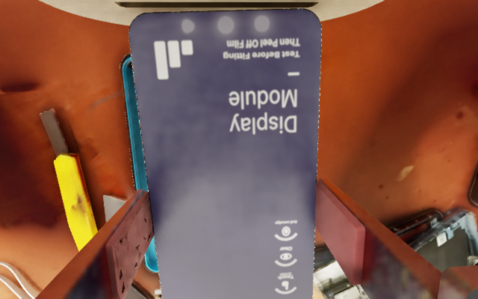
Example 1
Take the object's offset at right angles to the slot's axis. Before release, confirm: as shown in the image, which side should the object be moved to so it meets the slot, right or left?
Left
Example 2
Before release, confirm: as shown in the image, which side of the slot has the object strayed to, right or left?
Right
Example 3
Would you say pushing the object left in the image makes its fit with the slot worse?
No
